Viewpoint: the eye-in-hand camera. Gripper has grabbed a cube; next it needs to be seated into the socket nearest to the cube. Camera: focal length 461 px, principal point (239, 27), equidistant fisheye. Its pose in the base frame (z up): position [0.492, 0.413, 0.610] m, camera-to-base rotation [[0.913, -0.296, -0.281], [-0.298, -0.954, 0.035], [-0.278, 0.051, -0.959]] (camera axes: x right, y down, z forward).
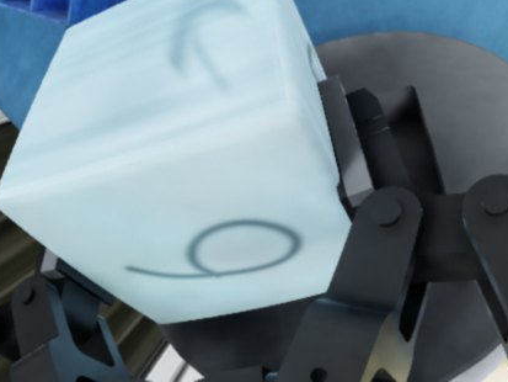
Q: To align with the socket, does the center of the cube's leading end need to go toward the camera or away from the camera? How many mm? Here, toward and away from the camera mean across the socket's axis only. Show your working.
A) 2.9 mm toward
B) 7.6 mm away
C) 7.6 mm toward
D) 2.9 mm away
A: Leading end at (257, 211), socket at (337, 177)
Gap along the axis ≈ 15.8 mm
Pushed straight in, it lands at (274, 233)
Its miss has a component of 16.6 px toward the camera
Scale that way ≈ 2.18 px/mm
Offset = 16.6 / 2.18 = 7.6 mm
Answer: B
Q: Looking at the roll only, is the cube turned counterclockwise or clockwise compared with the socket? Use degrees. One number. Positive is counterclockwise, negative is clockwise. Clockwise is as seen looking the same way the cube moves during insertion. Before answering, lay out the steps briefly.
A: Across its leading end, its midline runs from (166, 234) to (358, 179)
Matched to the socket, that would run from (167, 225) to (360, 189)
So it's rolled about 7° counterclockwise
Answer: 7
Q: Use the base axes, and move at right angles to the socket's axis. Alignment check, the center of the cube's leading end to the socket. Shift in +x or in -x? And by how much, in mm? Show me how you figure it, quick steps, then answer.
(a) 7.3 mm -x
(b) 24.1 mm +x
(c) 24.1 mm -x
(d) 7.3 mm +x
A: Move right ≈ 29.5 mm, along [0.92, 0.22, -0.33]
Move away from the camera ≈ 7.6 mm, along [-0.40, 0.50, -0.77]
x: 29.5 × 0.92 + 7.6 × -0.4 = 24.1 mm
Answer: b
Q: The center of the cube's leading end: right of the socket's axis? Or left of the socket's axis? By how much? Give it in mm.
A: 29.5 mm left
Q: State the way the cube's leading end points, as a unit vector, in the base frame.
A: [0.00, -0.83, -0.55]
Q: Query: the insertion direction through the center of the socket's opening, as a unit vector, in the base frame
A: [0.00, -0.84, -0.54]
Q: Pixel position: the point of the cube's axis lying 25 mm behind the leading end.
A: (225, 167)
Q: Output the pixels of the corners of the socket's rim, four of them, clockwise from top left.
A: (250, 129), (413, 83), (458, 240), (238, 283)
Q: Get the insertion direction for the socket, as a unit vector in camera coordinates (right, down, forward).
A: [0.40, 0.77, 0.49]
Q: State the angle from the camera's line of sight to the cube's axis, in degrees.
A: 39
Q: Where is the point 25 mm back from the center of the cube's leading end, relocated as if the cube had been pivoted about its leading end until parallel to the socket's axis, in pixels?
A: (224, 166)
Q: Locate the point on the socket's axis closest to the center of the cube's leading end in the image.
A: (325, 152)
